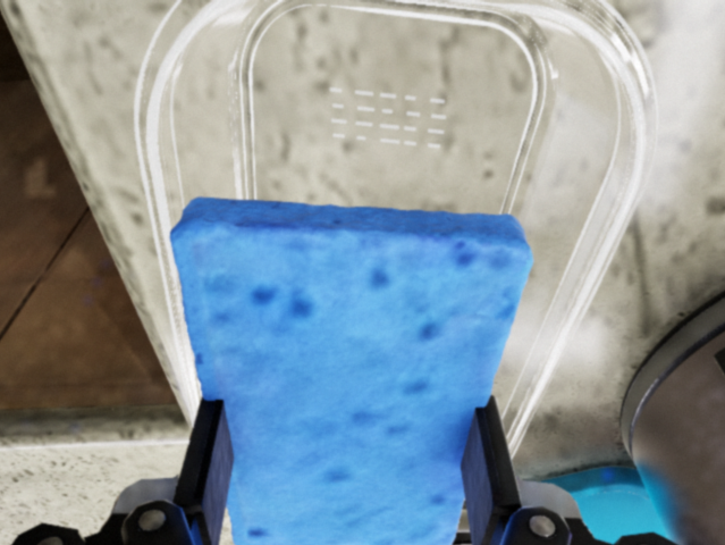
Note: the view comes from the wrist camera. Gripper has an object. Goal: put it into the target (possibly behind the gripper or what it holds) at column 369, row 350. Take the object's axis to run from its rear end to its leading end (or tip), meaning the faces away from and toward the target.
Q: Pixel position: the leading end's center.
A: (347, 403)
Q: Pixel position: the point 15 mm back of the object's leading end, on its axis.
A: (345, 442)
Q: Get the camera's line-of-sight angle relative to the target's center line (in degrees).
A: 41 deg
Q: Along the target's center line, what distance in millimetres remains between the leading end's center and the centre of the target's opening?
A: 31.5 mm
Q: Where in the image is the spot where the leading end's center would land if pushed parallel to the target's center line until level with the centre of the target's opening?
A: (351, 331)
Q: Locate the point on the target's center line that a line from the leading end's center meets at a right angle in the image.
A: (367, 422)
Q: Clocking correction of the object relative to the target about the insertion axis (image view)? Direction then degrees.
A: CW 3 deg
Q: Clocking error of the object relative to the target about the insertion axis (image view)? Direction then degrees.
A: CCW 3 deg
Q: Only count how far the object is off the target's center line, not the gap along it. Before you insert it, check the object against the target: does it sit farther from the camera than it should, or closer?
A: Closer
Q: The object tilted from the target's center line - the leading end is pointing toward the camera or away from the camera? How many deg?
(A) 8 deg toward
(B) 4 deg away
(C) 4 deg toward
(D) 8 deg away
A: B
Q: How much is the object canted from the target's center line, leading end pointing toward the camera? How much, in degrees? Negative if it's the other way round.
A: -4
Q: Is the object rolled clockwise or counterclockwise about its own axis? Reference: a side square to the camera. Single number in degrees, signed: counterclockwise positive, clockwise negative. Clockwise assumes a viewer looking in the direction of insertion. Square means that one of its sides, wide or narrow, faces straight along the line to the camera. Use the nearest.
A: 1
